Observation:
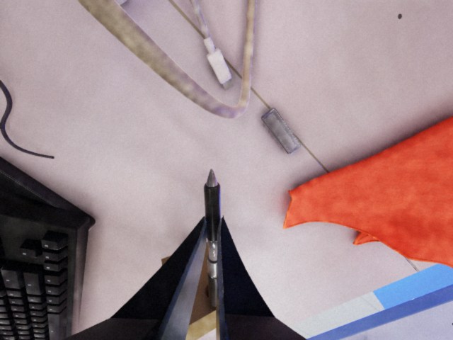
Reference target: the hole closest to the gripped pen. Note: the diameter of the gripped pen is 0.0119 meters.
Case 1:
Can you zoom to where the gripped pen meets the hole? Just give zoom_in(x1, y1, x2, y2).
zoom_in(160, 240, 260, 340)
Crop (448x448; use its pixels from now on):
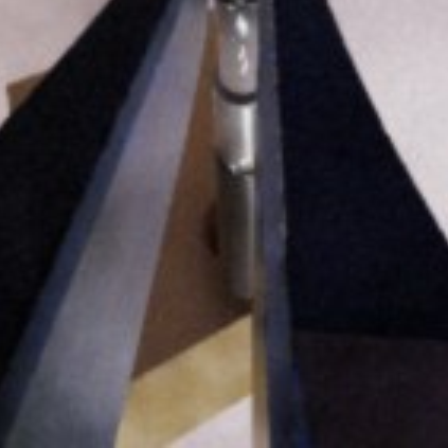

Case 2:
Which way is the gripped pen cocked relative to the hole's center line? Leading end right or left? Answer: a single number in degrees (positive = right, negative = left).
+0.6

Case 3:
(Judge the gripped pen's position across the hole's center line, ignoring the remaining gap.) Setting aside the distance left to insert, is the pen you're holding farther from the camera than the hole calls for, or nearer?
Nearer

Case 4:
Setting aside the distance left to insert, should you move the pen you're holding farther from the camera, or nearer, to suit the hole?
Farther

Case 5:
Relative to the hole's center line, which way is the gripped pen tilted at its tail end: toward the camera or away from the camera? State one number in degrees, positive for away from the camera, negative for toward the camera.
+0.2
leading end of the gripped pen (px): (249,267)
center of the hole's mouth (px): (235,225)
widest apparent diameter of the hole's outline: 66 px
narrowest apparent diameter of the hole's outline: 58 px
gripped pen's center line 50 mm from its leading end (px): (244,102)
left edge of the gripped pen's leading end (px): (220,270)
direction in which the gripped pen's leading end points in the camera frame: [-0.01, 0.91, 0.42]
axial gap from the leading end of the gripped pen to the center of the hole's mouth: 0.6 mm
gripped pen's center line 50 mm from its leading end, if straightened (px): (247,103)
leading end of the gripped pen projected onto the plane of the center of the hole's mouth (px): (249,268)
